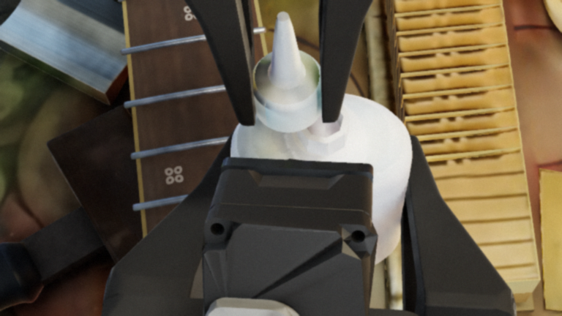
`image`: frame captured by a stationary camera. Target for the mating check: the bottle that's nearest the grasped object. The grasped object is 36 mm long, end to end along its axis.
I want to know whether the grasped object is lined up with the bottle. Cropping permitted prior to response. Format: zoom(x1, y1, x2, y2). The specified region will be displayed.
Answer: zoom(140, 0, 360, 220)
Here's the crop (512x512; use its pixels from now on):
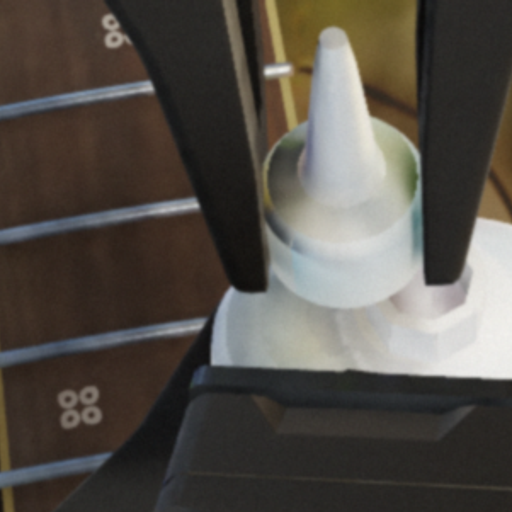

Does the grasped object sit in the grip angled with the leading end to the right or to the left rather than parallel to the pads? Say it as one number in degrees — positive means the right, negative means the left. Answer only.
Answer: 0

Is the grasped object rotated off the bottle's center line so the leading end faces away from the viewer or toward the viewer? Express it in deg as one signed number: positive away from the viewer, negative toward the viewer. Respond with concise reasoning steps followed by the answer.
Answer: If it were straight, the grasped object would be seen about 25° from end-on
It's seen about 29° from end-on
Its back end leans 29 - 25 = 4° away from the viewer, so its leading end points toward the viewer
=> -4

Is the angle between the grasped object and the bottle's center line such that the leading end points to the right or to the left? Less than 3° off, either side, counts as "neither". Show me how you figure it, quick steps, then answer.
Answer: Leading end at (346, 234)
30 mm back along its center line: (335, 71)
If it were straight, that would be at (333, 91)
The difference has a component of 2.4 px to the right
At about 11.3 px/mm, that's 2.4 / 11.3 = 0.2 mm
Its back end leans asin(0.2 / 30) = 0° that way
=> neither

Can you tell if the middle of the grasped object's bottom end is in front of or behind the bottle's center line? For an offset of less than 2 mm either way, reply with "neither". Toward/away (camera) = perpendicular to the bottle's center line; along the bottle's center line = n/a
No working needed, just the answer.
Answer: behind
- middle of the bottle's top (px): (426, 277)
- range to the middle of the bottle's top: 25.1 cm
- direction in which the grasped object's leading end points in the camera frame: [0.04, 0.43, 0.90]
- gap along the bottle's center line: 4.0 mm
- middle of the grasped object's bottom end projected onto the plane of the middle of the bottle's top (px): (347, 251)
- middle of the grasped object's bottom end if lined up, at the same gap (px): (425, 261)
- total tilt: 4°
